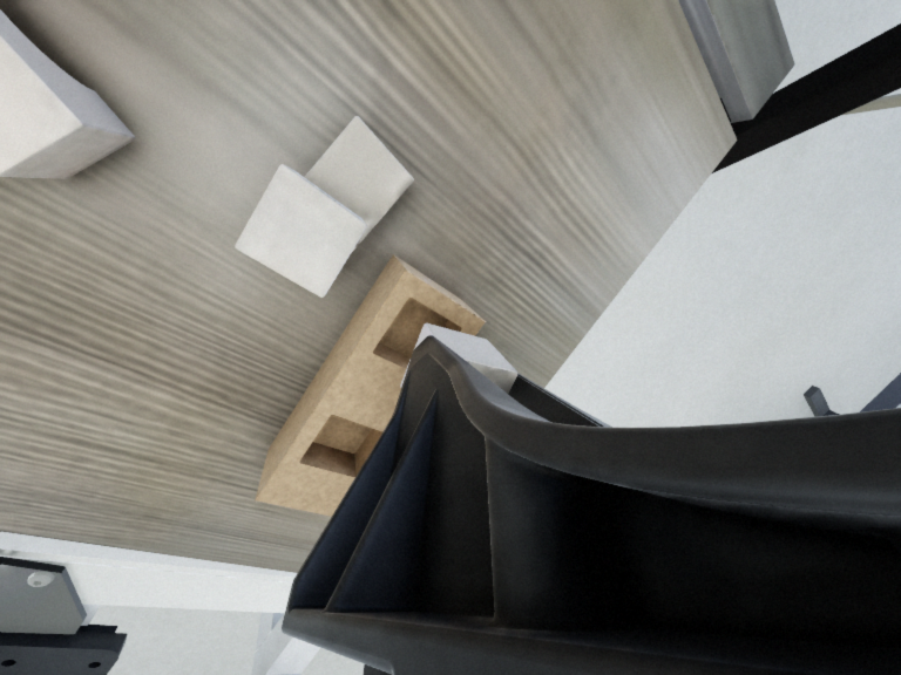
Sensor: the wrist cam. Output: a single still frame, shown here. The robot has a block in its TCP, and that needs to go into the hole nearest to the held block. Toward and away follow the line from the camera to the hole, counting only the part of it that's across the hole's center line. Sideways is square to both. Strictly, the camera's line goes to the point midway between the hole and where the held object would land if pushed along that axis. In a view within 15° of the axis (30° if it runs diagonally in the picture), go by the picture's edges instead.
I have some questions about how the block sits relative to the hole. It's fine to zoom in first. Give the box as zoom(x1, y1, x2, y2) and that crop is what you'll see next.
zoom(340, 260, 540, 460)
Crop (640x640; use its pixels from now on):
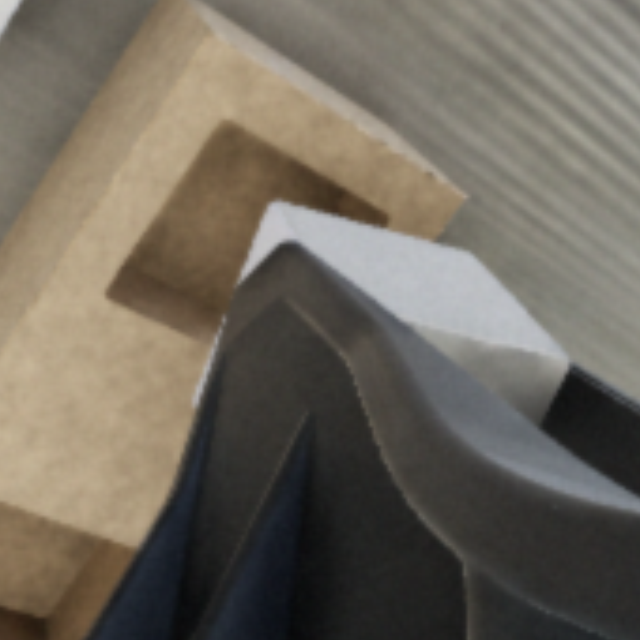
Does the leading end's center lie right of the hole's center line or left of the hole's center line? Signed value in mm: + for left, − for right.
-4.7
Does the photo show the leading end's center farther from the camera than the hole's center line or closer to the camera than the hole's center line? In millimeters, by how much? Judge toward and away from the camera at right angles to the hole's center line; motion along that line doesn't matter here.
farther, 5.9 mm
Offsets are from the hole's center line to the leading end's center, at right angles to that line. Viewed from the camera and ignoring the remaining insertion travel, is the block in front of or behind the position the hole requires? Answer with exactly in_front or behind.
behind
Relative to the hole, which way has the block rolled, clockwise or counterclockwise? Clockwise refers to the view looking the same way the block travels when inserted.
counterclockwise
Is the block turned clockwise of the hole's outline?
No.
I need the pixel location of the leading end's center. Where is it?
(334, 327)
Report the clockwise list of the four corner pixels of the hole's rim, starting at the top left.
(223, 113), (393, 217), (276, 380), (101, 296)
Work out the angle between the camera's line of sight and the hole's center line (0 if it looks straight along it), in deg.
26.9°
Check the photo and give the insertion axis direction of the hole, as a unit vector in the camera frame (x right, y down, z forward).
[-0.30, -0.39, 0.87]
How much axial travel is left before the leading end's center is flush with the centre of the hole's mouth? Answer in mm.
17.9 mm
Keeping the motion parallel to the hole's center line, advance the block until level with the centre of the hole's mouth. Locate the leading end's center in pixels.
(299, 270)
